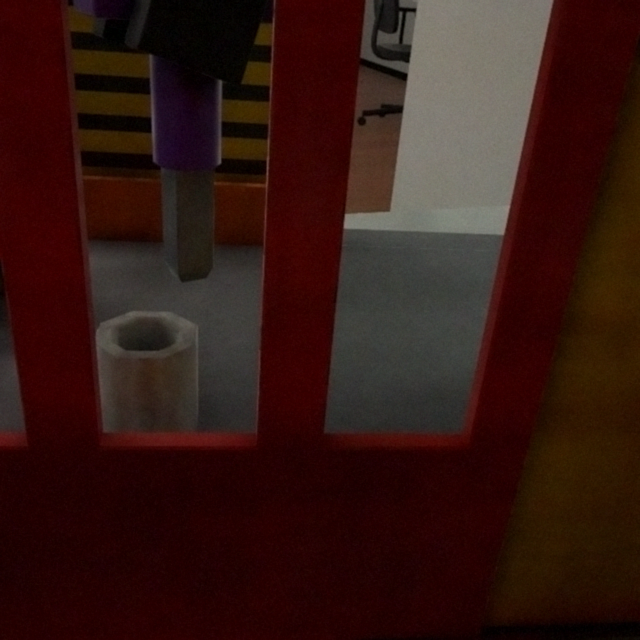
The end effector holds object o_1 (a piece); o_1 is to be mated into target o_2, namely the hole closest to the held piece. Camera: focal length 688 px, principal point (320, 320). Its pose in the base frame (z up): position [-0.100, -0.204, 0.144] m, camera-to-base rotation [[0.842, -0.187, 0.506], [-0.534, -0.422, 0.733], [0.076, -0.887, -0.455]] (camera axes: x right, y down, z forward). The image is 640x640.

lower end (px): (189, 276)
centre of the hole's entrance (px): (146, 333)
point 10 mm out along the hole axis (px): (144, 292)
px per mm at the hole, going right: 4.6
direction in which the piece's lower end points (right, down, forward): [-0.07, 0.89, 0.45]
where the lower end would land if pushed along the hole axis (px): (189, 340)

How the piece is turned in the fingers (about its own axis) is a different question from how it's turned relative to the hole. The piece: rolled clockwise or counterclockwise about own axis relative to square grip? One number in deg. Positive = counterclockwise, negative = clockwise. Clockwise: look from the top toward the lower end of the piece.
1

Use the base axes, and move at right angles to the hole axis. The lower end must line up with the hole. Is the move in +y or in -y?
+y

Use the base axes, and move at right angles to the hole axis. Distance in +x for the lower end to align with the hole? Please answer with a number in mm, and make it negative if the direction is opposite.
-7.3

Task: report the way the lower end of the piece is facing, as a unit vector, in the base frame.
[0.00, -0.01, -1.00]

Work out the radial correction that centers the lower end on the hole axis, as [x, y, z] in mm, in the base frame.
[-7.3, 7.1, 0.0]

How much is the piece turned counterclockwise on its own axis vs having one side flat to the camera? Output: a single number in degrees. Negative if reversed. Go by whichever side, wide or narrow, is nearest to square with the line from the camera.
23

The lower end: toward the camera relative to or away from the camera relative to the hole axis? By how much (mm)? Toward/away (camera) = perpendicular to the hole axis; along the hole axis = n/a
toward, 4.1 mm

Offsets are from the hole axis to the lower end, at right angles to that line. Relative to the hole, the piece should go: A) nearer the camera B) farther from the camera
B
